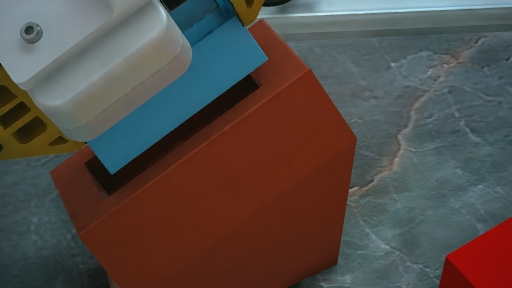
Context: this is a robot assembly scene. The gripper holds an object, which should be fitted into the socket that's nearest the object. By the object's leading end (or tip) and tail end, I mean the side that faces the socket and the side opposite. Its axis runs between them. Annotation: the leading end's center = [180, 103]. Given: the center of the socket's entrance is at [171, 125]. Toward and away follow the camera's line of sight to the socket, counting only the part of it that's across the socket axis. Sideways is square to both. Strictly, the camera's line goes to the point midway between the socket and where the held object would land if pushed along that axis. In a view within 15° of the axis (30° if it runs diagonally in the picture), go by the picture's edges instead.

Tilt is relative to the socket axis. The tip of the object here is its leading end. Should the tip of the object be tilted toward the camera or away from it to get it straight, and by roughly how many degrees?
Away from the camera, 4.2°

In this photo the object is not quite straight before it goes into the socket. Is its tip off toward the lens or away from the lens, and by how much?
Toward the lens, 4.2°

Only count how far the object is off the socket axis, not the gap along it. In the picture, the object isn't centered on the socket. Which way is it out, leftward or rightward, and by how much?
Rightward, 6.8 mm

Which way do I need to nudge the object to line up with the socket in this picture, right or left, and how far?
Left, 6.8 mm

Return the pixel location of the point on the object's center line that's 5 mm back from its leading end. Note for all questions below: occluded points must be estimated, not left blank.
[172, 92]

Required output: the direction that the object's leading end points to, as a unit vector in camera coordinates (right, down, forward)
[0.54, 0.74, 0.40]

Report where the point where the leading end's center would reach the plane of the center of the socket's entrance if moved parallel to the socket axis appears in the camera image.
[188, 114]

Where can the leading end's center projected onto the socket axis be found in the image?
[163, 114]

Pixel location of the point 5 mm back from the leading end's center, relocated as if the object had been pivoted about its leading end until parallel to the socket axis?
[172, 92]

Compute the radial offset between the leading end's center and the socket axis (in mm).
6.9 mm
